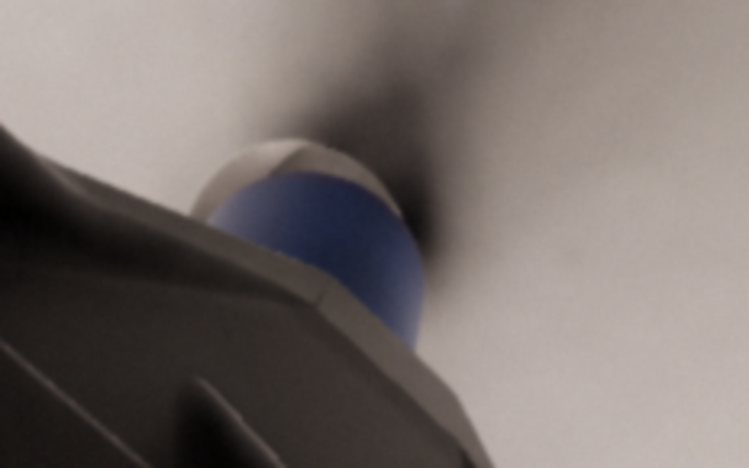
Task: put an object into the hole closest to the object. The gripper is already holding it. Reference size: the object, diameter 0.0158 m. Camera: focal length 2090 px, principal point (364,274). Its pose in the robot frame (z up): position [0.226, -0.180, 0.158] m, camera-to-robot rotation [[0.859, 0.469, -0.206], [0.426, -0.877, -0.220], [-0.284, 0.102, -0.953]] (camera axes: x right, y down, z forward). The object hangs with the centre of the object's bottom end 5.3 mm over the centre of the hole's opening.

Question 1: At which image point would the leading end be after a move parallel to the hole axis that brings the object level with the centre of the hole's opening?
(331,273)
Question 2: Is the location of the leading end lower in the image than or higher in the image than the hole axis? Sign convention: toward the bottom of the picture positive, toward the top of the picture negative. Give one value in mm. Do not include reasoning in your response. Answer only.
1.6
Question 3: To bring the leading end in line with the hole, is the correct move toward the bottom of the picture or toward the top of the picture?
up
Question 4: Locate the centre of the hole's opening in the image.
(293,261)
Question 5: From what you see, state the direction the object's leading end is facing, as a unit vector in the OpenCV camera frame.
[0.08, -0.36, 0.93]
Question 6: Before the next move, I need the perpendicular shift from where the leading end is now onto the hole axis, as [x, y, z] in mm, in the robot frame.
[-2.8, -0.6, 0.0]
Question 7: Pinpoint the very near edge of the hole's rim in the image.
(404,226)
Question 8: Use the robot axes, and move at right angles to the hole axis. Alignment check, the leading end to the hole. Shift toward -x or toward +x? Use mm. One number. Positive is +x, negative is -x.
-2.8
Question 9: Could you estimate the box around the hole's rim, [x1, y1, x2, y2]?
[181, 142, 409, 381]
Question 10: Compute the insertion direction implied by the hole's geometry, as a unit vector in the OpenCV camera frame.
[0.28, -0.10, 0.95]
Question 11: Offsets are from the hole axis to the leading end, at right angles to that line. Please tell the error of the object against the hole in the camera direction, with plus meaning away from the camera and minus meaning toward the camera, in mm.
-2.4 mm
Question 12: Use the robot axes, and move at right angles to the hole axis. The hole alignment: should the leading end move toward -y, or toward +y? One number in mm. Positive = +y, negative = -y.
-0.6
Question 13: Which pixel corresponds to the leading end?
(308,281)
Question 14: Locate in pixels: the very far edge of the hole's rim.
(187,296)
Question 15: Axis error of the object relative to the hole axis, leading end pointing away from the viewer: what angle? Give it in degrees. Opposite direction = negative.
6
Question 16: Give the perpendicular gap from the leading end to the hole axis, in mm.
2.9 mm
